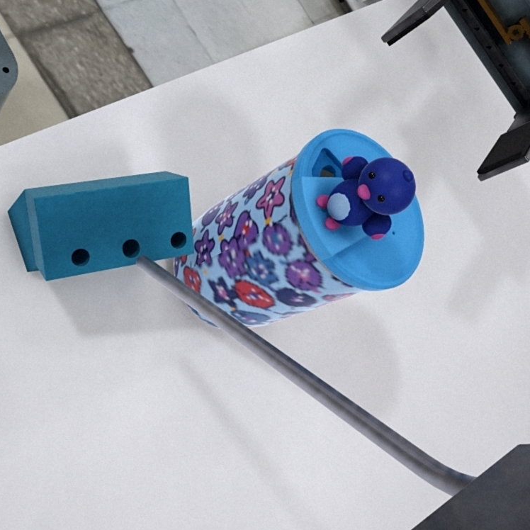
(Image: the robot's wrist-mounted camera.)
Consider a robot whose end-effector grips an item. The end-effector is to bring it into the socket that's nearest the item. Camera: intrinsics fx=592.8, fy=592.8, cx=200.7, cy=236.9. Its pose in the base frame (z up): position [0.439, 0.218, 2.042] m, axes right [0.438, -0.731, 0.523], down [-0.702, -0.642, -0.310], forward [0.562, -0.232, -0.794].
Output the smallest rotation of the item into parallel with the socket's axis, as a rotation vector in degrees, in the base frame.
[-11, -3, -7]
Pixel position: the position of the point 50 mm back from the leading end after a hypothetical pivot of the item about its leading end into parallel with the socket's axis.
(183, 292)
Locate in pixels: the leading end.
(141, 261)
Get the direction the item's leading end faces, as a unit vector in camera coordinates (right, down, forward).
[-0.57, -0.29, 0.77]
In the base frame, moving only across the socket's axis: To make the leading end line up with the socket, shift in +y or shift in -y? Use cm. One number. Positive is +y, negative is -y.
-0.2
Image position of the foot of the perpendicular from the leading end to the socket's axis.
(147, 260)
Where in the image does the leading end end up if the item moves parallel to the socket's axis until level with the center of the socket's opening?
(125, 249)
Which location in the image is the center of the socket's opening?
(131, 248)
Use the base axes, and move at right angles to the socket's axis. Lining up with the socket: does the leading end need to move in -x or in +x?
+x
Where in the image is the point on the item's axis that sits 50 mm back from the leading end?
(206, 304)
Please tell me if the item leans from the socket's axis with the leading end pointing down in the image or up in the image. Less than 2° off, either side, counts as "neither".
Up
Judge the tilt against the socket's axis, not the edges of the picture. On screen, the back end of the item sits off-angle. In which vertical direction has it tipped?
Down
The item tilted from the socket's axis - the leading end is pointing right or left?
Left
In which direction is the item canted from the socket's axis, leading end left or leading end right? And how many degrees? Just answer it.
Left, 11.5°
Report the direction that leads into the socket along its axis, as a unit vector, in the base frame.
[0.47, 0.21, -0.86]
